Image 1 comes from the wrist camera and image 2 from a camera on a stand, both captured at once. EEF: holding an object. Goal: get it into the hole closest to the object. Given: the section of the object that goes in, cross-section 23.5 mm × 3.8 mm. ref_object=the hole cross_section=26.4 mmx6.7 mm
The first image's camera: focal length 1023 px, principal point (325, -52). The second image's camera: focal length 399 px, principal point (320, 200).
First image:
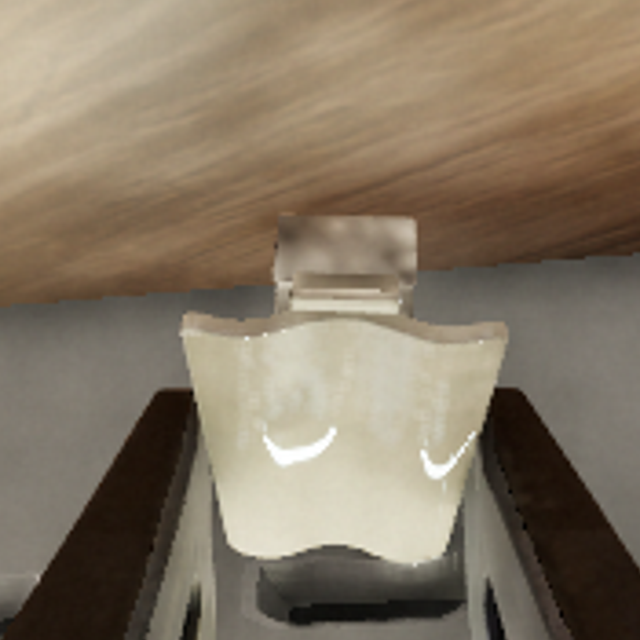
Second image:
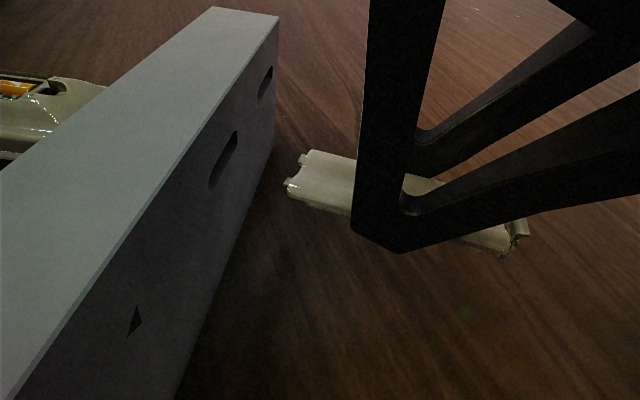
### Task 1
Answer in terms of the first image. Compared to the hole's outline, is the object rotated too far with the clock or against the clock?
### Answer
with
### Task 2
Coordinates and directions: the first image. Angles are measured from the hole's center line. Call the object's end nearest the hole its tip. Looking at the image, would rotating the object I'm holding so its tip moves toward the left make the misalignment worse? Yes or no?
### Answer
Yes
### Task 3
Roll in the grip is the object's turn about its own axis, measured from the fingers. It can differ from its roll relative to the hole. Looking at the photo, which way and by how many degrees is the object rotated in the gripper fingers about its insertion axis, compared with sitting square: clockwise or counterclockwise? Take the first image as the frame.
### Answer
clockwise, 2°
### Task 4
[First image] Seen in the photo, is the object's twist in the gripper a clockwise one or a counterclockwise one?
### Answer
It's a clockwise twist.
